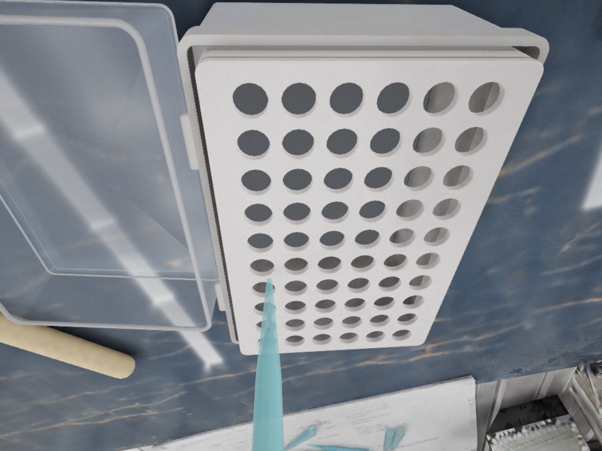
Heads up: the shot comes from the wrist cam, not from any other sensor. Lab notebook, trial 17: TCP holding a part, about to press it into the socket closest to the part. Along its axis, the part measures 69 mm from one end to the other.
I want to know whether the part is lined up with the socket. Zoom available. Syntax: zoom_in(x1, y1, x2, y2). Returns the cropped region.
zoom_in(210, 230, 370, 390)
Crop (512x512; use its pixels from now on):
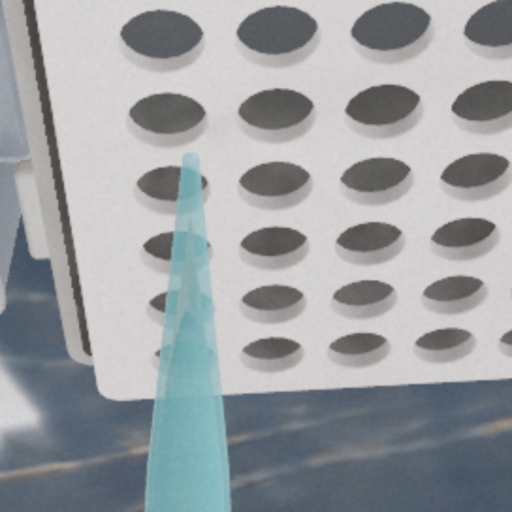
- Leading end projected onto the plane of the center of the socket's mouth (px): (190, 136)
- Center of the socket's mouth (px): (167, 122)

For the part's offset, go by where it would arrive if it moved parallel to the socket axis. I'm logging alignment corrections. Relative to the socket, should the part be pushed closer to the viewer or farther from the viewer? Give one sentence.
It should be pushed closer to the viewer.

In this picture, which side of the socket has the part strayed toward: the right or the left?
It has strayed toward the right.

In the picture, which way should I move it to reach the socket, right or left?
left
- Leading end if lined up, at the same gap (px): (167, 143)
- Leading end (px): (190, 157)
